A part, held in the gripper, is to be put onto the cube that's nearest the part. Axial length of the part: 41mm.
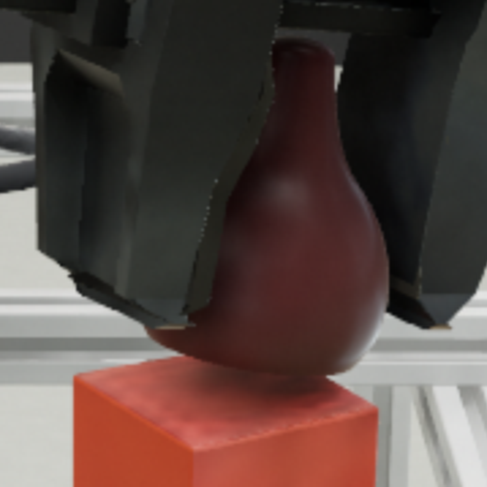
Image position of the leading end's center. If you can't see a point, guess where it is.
[250, 346]

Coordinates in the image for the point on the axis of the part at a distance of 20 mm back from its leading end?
[276, 196]

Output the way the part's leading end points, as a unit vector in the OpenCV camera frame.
[-0.16, 0.95, 0.25]

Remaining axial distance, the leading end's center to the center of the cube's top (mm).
5.2 mm

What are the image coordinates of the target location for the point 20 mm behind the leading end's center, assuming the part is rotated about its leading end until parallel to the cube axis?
[253, 198]

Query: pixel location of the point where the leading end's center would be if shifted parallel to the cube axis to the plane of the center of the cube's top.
[249, 384]

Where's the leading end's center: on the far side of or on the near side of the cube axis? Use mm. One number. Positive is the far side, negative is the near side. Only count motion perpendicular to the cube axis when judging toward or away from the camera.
2.1

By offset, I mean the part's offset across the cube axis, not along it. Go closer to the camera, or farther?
Closer.

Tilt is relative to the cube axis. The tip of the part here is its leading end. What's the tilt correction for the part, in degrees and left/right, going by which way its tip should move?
8° right

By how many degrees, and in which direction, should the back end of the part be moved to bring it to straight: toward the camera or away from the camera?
7°, toward the camera

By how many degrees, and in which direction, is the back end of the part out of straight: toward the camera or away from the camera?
7°, away from the camera
